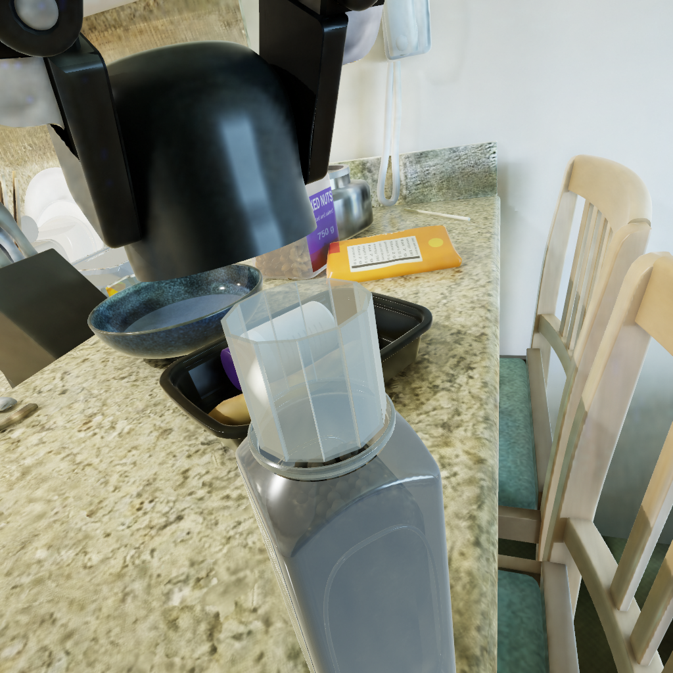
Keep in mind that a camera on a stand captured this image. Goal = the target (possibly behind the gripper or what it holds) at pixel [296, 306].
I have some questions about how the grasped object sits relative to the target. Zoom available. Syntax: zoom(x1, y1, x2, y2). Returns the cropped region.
zoom(0, 80, 410, 490)
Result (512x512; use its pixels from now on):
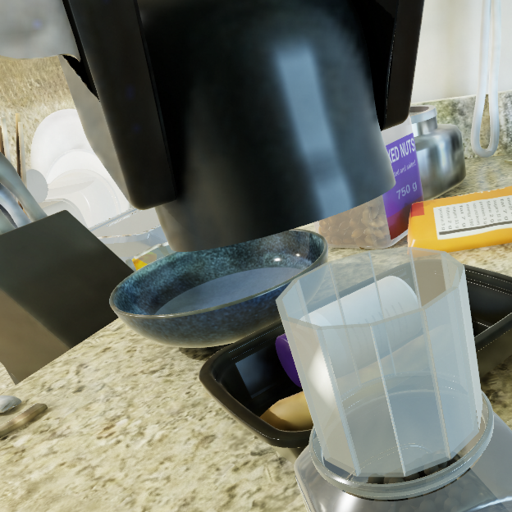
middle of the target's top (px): x=369, y=282
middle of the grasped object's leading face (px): x=285, y=211
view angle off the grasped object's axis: 83 degrees
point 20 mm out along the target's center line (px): x=349, y=191
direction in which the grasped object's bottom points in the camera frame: [0.24, 0.90, 0.36]
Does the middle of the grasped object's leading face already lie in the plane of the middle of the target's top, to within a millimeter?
no
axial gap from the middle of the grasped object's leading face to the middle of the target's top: 17.5 mm
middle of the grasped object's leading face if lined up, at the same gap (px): x=352, y=203
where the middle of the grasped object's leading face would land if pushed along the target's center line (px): x=307, y=289
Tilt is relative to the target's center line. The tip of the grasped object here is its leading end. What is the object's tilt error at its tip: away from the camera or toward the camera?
The tip is off by 6° toward the camera.
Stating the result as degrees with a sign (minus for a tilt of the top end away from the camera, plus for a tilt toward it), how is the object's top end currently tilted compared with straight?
-6°
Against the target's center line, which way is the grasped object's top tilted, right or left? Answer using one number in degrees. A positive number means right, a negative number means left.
-4
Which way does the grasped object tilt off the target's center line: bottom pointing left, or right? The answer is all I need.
right
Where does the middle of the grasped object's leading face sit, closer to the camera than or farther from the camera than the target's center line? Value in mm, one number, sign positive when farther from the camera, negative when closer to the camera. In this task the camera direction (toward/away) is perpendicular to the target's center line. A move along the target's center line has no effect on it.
4.7
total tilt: 7 degrees
